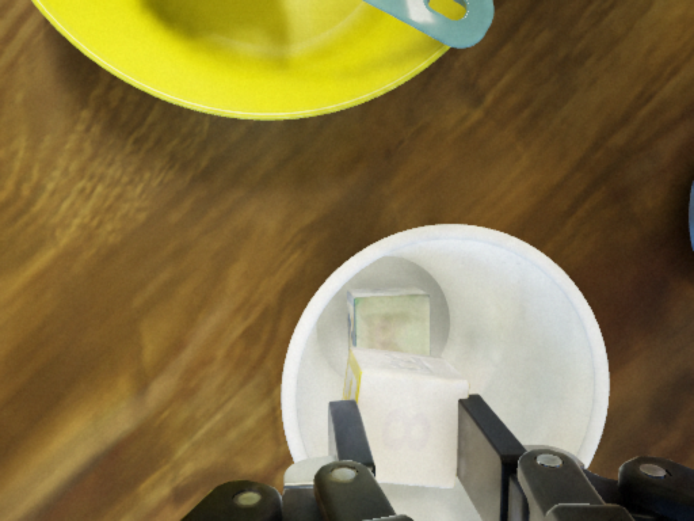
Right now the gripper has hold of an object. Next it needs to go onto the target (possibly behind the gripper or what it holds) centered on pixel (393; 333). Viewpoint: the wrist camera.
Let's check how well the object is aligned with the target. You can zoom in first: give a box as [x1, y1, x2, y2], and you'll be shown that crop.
[240, 260, 500, 520]
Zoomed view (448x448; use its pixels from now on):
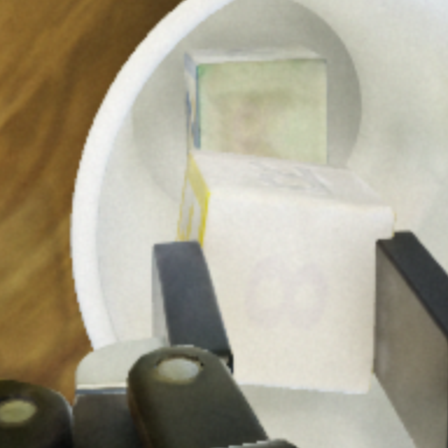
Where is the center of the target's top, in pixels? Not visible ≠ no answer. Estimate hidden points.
[264, 126]
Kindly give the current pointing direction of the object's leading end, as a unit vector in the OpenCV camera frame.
[-0.10, -0.09, 0.99]
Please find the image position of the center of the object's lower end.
[258, 237]
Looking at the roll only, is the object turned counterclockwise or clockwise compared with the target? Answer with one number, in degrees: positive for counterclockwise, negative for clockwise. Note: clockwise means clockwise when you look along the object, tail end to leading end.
-9.4
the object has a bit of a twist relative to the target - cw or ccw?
cw
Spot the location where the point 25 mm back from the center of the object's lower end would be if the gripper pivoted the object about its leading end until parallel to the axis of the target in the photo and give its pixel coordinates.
[286, 285]
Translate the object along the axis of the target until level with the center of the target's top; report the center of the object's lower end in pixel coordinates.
[217, 168]
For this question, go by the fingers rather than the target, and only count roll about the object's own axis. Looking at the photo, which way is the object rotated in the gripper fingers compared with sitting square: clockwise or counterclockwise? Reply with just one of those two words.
clockwise
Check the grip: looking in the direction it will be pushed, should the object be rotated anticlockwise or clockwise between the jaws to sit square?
It should be rotated anticlockwise between the jaws.
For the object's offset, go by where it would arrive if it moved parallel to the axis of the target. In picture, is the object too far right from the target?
No
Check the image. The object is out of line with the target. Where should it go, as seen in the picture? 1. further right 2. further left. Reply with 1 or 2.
1
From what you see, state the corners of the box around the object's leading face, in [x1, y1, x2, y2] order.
[165, 146, 350, 325]
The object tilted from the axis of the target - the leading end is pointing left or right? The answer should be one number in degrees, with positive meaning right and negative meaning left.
0.1
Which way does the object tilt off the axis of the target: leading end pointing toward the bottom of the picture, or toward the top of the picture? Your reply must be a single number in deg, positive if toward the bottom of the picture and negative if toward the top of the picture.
-0.7
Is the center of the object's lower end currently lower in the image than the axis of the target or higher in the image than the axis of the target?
lower
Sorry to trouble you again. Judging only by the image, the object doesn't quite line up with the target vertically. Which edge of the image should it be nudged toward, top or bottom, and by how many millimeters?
Top, 9.4 mm
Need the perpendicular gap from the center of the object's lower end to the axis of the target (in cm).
1.41 cm
